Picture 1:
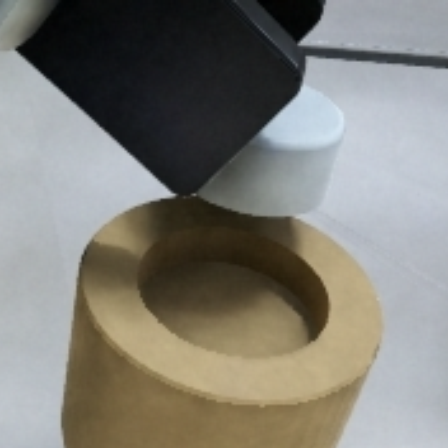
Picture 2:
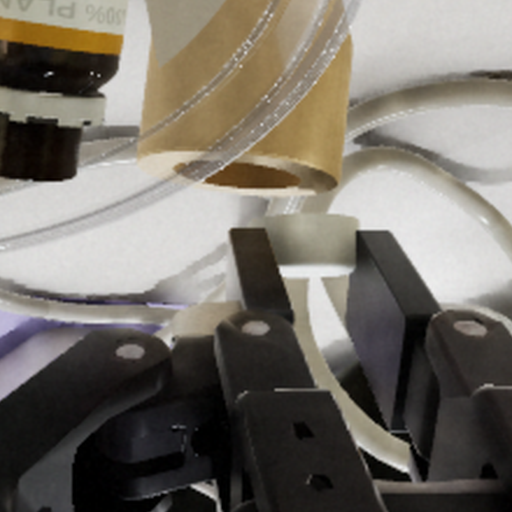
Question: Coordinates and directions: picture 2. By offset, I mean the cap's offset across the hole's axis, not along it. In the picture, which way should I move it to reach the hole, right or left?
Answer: left
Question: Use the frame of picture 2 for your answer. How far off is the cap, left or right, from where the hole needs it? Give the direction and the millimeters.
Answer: 14 mm right
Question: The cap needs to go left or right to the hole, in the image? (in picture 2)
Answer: Left
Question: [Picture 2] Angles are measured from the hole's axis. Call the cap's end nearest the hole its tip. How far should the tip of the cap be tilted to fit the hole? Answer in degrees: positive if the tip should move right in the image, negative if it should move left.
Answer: +6.5°
